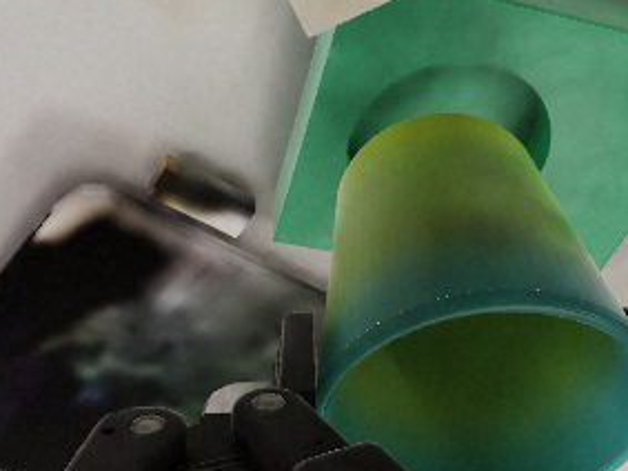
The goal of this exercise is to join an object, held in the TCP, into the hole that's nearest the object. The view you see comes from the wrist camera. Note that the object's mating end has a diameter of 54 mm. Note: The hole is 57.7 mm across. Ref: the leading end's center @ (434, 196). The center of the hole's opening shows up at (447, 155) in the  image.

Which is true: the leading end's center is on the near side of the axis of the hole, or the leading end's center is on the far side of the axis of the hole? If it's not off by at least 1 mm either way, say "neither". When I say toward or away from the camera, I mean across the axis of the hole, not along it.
near side
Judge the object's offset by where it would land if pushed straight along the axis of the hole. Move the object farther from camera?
Yes
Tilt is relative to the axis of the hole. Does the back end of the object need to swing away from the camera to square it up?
Yes
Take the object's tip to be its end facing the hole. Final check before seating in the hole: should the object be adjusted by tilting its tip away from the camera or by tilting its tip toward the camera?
It should be adjusted by tilting its tip 3° toward the camera.
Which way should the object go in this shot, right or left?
It should go right.
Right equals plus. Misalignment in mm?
-6.1 mm
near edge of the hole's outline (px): (426, 66)
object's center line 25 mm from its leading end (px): (447, 257)
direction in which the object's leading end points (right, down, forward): [0.00, -0.69, 0.73]
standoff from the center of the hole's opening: 20.9 mm
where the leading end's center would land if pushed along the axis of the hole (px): (424, 150)
